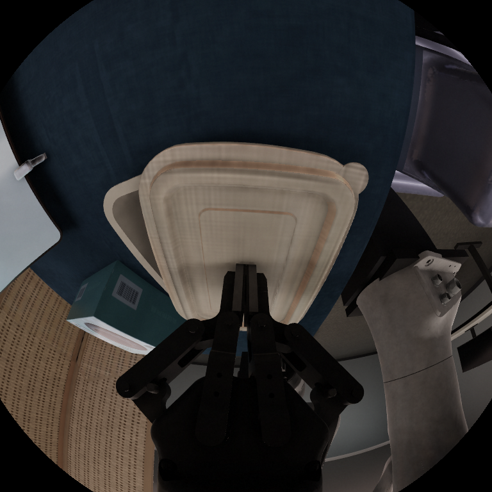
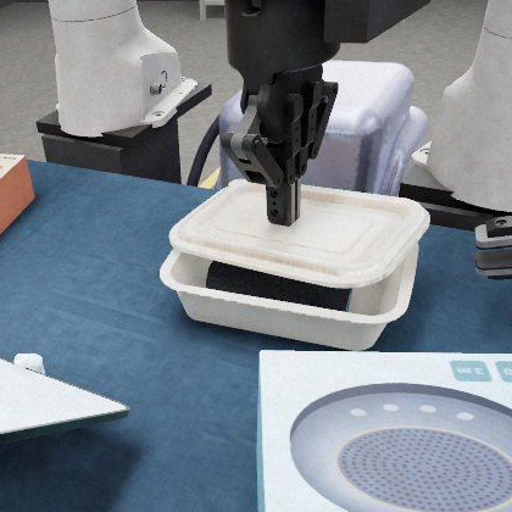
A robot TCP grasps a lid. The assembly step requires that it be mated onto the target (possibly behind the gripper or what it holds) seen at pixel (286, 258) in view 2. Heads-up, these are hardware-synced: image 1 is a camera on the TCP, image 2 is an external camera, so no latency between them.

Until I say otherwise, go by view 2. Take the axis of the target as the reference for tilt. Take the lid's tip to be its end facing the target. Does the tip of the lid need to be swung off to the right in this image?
No.
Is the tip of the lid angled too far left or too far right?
Too far right
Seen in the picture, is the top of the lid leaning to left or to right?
left
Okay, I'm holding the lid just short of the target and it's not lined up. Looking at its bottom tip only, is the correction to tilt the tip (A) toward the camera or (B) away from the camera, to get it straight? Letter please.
B
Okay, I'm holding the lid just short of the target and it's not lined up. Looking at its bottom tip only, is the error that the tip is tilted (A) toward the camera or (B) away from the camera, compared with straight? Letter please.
A
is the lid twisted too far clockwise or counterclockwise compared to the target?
clockwise
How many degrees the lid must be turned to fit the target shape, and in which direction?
15° counterclockwise
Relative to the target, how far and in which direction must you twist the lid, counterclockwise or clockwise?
Twist it 15° counterclockwise.
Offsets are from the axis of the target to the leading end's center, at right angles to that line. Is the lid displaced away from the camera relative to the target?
Yes
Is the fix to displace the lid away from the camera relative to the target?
No
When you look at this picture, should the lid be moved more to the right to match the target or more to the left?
left
